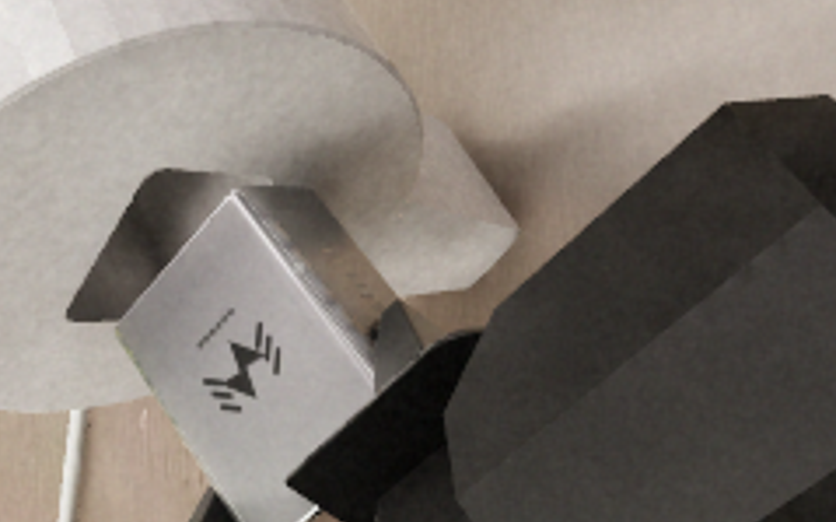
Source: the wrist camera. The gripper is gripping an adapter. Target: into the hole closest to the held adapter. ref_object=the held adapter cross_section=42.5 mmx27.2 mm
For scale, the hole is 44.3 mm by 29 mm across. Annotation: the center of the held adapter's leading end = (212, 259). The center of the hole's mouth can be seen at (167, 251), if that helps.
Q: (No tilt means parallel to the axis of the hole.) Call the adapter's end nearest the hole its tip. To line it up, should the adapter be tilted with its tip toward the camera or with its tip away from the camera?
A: Tilt it 10° with its tip away from the camera.
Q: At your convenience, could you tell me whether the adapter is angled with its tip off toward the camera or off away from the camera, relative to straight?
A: Toward
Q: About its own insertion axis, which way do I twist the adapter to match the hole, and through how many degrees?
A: Counterclockwise, through 12 degrees.
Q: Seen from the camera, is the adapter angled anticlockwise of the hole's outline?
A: No
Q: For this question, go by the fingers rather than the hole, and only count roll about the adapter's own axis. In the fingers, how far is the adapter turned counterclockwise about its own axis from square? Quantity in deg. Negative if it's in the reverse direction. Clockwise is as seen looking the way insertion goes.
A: 1
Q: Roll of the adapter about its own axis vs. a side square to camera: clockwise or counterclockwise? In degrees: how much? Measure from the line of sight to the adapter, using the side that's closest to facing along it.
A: 30° counterclockwise
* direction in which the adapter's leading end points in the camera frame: [-0.55, -0.74, 0.39]
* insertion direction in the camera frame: [-0.37, -0.74, 0.56]
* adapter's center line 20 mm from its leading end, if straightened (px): (251, 342)
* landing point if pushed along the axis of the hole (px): (203, 240)
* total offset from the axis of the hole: 7.6 mm
